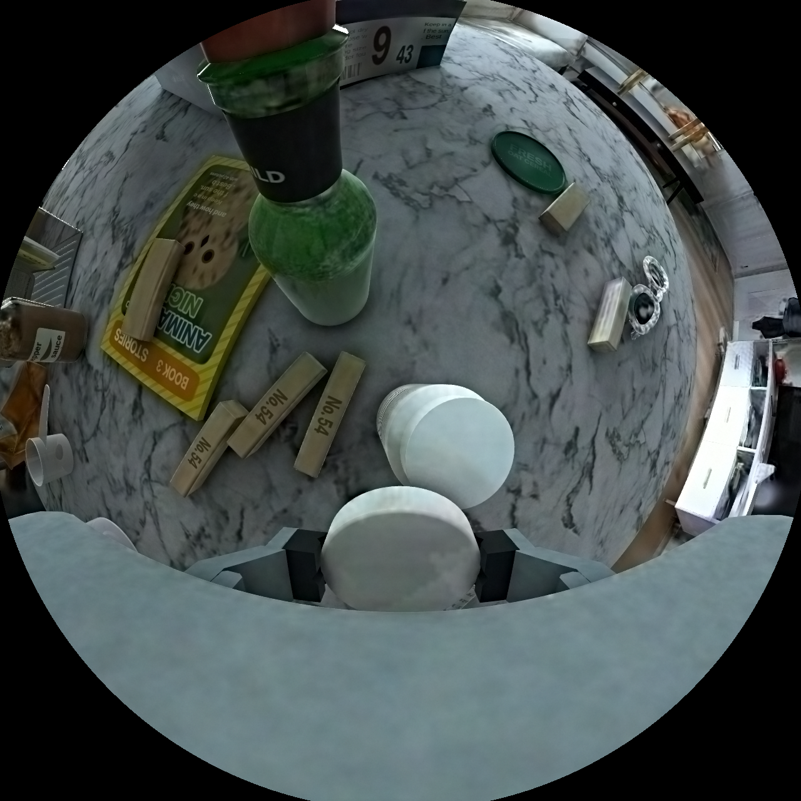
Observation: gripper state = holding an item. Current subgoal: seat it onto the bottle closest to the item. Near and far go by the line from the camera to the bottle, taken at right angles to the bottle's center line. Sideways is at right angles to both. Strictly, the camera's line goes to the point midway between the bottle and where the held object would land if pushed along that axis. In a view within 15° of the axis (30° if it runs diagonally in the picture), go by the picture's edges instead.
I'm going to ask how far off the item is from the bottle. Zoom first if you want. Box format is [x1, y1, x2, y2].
[210, 280, 570, 640]
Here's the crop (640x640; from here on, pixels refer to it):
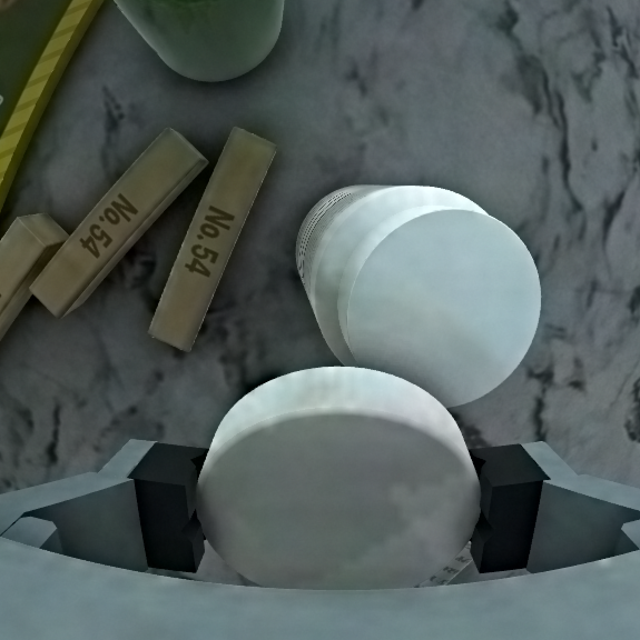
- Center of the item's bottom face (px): (338, 476)
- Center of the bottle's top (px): (451, 313)
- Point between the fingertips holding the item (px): (337, 483)
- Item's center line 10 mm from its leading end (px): (338, 513)
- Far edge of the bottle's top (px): (493, 391)
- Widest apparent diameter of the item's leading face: 256 px
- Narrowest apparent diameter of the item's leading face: 190 px
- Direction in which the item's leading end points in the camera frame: [0.00, -0.18, 0.98]
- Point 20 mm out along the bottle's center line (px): (495, 344)
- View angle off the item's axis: 40°
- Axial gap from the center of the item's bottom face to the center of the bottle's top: 10.2 mm
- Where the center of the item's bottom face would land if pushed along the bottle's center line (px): (331, 449)
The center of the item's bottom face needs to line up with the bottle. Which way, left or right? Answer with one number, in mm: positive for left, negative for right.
-34.2
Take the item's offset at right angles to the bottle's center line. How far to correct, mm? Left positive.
-34.2 mm
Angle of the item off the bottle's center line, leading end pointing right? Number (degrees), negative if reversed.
10
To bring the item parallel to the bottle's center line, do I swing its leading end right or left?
Left
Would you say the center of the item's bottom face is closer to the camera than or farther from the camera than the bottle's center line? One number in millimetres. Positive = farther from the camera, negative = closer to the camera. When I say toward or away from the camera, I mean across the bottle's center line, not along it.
11.5
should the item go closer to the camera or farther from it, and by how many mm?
closer to the camera, 11.5 mm
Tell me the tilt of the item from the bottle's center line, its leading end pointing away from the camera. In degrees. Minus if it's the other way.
-2
